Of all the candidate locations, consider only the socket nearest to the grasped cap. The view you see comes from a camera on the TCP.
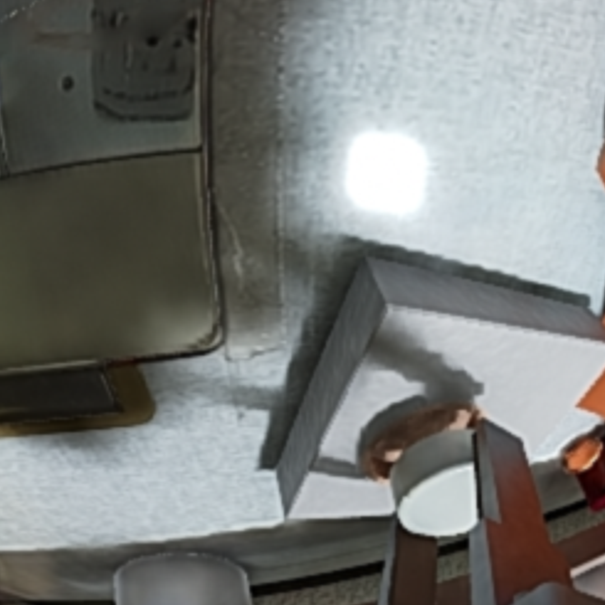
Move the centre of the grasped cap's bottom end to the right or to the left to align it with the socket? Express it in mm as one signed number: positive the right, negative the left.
-3.5
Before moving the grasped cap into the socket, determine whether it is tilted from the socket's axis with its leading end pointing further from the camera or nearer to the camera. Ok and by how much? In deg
8° further
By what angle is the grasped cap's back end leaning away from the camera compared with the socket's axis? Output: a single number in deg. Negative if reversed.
-8
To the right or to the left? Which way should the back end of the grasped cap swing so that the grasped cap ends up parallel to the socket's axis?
Right
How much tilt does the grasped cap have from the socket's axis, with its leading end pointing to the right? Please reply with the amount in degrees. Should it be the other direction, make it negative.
5
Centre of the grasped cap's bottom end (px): (447, 467)
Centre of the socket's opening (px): (427, 447)
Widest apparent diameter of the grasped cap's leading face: 119 px
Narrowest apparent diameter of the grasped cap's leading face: 69 px
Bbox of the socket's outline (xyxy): [371, 409, 481, 480]
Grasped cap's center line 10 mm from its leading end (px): (455, 490)
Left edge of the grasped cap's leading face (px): (391, 487)
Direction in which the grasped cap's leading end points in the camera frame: [-0.23, -0.56, 0.80]
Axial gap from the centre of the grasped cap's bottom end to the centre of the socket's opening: 11.5 mm
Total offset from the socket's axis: 3.7 mm
